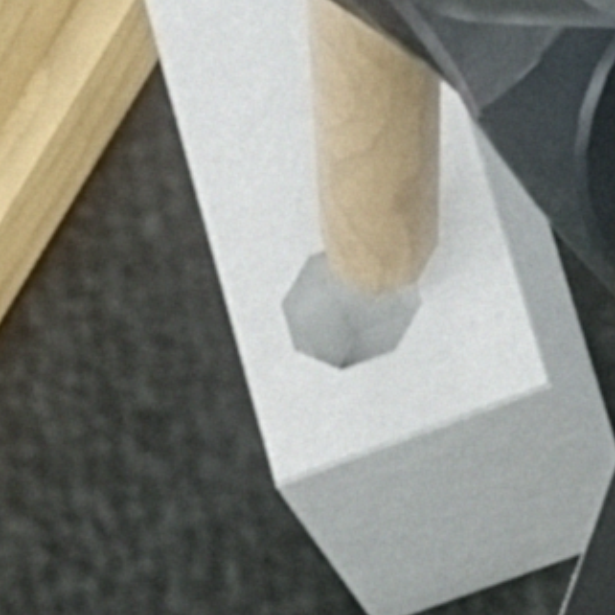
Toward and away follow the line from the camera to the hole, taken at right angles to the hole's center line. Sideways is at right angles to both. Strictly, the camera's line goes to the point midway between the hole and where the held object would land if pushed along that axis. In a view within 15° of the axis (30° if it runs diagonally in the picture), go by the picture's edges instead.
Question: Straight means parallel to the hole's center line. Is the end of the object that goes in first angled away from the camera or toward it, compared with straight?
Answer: away
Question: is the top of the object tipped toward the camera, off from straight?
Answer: yes
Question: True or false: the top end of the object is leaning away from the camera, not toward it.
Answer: False
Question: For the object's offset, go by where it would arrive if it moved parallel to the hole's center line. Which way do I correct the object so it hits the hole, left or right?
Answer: left
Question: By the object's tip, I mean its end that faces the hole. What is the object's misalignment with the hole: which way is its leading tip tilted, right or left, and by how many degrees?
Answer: Left, 7 degrees
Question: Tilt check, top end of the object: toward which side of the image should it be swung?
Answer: Left
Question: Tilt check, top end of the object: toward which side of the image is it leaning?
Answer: Right
